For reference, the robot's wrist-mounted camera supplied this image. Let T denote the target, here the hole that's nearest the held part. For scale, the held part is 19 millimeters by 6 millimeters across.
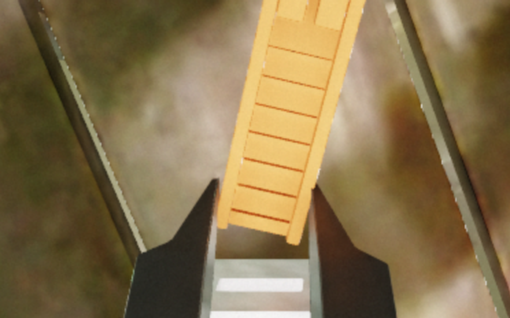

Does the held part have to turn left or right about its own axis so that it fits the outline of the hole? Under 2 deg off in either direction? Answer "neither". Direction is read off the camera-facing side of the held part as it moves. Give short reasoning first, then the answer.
Across its leading end, its midline runs from (214, 222) to (298, 240)
Matched to the hole, that would run from (214, 221) to (298, 242)
So it's rolled about 4° right
Final answer: Left
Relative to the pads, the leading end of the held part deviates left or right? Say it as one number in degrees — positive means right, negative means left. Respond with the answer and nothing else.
-11
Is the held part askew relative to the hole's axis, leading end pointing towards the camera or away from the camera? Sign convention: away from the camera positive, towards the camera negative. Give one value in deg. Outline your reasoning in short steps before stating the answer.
If it were straight, the held part would be seen about 69° from end-on
It's seen about 66° from end-on
Its tail end leans 69 - 66 = 3° towards the camera, so its leading end points away from the camera
Final answer: 3
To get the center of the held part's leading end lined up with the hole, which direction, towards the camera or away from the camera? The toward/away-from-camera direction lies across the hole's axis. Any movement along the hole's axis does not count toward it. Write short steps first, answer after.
Leading end at (256, 231), hole at (259, 284)
Gap along the axis ≈ 13.9 mm
Pushed straight in, it lands at (259, 288)
Its miss has a component of 4.0 px towards the camera
Scale that way ≈ 1.91 px/mm
Offset = 4.0 / 1.91 = 2.1 mm
Final answer: Away
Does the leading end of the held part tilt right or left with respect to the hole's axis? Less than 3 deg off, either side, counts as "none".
Left
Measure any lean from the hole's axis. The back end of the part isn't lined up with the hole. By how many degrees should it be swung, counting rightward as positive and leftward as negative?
-15°
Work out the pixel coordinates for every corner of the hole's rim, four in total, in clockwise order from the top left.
(219, 278), (303, 278), (302, 291), (215, 291)
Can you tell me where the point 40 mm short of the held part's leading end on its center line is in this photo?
(300, 52)
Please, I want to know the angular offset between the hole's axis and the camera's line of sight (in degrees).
65 deg
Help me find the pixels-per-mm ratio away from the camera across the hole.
1.9
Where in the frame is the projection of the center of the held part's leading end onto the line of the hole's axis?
(256, 228)
